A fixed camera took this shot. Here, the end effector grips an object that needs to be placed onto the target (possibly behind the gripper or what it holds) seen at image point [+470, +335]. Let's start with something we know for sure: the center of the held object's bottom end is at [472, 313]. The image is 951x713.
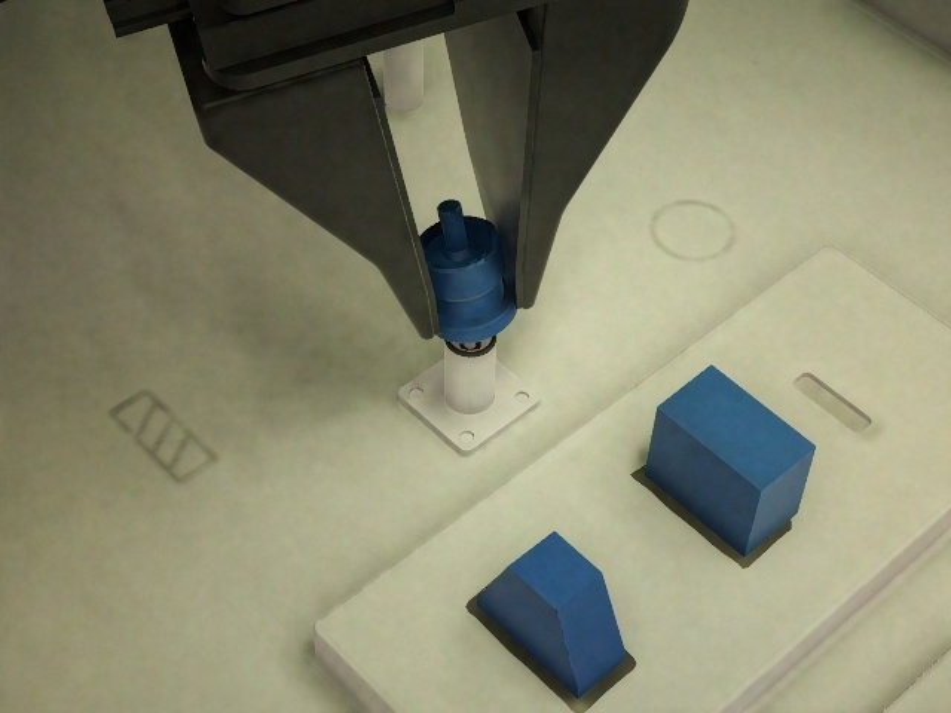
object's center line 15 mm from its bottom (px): [456, 242]
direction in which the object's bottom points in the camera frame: [0.16, 0.72, 0.68]
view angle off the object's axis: 48.5 degrees
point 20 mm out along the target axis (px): [472, 248]
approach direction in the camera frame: [-0.02, 0.65, 0.76]
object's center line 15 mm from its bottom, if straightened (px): [474, 248]
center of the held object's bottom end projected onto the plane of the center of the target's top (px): [472, 326]
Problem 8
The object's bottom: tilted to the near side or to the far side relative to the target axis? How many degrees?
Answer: 5.9 degrees to the near side
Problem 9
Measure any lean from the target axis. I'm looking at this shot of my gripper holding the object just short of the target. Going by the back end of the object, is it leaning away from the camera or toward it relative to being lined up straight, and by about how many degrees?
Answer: Away from the camera, 5.9°
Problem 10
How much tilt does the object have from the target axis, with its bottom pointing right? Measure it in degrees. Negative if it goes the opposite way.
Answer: 10.4
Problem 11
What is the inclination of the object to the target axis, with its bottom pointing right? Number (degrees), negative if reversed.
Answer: 10.4
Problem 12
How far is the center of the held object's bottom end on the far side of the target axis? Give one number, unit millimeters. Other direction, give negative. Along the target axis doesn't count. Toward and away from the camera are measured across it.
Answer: 1.8
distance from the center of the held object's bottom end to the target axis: 1.9 mm
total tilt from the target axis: 12.0 degrees
